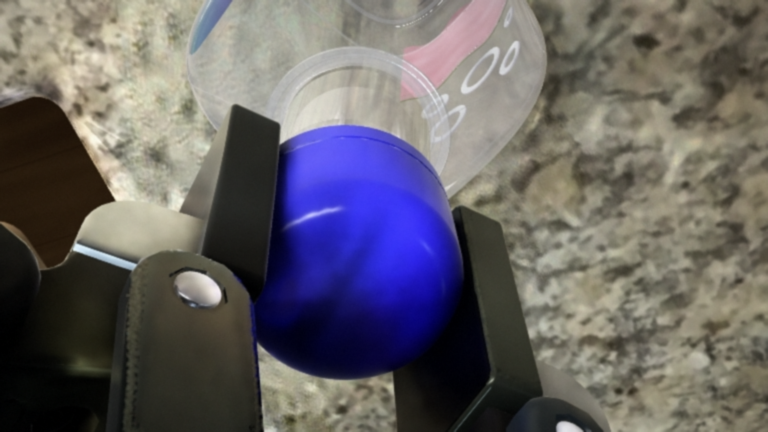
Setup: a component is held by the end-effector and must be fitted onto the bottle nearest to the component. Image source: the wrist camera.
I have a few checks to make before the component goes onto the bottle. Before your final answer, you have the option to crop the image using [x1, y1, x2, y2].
[230, 62, 600, 432]
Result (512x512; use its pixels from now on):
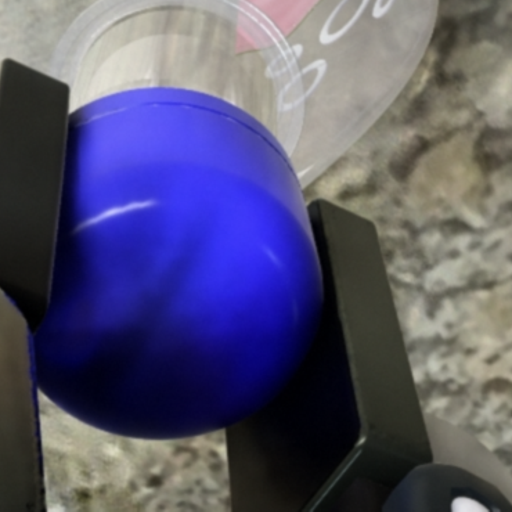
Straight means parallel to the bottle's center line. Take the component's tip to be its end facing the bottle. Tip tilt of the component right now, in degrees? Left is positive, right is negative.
+7.1°
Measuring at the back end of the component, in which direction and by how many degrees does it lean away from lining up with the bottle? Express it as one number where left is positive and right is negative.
-7.1°
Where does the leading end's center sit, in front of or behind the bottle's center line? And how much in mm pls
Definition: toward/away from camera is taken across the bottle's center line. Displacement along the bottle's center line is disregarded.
0 mm
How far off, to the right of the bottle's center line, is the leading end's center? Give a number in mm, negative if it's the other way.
0
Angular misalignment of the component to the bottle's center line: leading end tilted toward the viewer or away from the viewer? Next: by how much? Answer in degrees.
1.8° away
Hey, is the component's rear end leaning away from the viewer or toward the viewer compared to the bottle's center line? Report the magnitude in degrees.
1.8° toward
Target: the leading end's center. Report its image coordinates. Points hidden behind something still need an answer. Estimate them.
[157, 221]
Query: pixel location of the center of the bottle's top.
[162, 185]
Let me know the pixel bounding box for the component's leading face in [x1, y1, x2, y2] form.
[9, 85, 302, 342]
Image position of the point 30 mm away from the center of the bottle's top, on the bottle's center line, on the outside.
[135, 346]
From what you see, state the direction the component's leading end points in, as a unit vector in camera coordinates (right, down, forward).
[-0.08, -0.48, 0.87]
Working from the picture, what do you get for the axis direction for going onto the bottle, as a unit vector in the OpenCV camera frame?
[0.04, -0.49, 0.87]
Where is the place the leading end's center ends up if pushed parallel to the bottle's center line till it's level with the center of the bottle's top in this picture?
[163, 188]
